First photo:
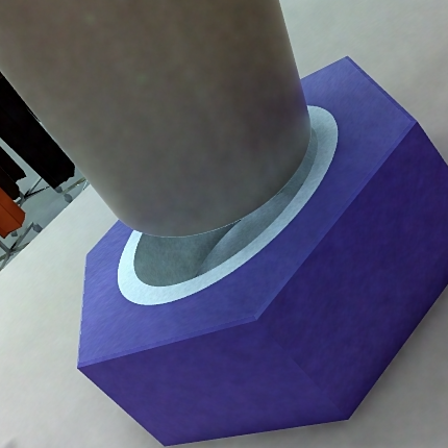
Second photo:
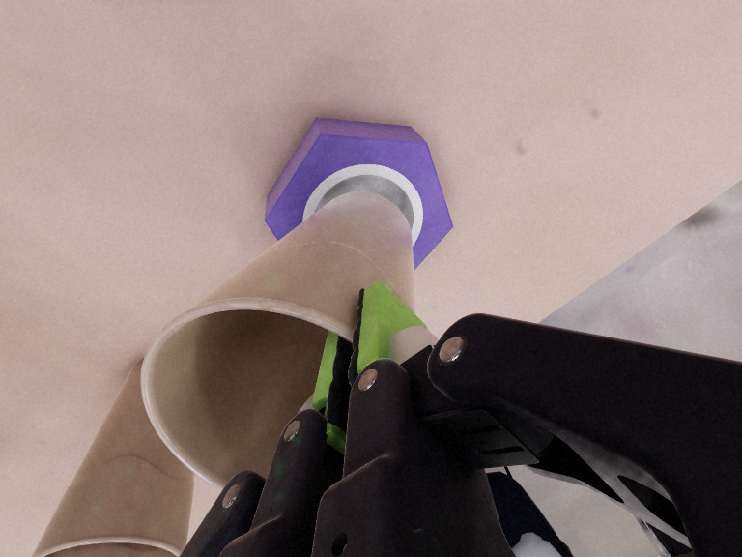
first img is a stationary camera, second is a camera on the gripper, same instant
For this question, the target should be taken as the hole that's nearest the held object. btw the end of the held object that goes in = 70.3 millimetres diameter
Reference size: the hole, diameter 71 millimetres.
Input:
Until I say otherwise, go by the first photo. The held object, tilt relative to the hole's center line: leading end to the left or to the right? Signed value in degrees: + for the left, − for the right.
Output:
11
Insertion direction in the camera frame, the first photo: [0.62, 0.68, 0.40]
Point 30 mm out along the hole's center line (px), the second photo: [371, 246]
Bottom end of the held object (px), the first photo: [207, 158]
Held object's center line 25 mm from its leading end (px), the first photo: [176, 96]
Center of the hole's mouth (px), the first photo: [220, 199]
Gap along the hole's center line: 12 mm
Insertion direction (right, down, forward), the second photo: [-0.18, -0.58, 0.80]
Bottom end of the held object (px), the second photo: [362, 239]
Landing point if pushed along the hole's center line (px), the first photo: [231, 186]
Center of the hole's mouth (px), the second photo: [364, 224]
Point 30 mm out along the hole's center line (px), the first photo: [159, 129]
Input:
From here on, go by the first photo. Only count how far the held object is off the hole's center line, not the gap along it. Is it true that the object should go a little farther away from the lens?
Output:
No
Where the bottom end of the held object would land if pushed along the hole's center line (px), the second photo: [360, 230]
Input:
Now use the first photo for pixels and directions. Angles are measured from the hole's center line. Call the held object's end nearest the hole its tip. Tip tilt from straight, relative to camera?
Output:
18° away from the camera.
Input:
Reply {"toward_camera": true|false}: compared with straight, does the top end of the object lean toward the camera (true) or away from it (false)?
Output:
{"toward_camera": true}
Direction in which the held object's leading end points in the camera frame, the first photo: [0.37, 0.66, 0.66]
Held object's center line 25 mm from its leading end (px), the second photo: [356, 254]
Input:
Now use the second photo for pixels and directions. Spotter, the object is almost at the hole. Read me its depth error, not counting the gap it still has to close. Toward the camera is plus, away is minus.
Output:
-4 mm
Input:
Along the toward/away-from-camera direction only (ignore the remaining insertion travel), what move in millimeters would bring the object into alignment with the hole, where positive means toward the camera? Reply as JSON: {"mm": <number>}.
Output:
{"mm": 4}
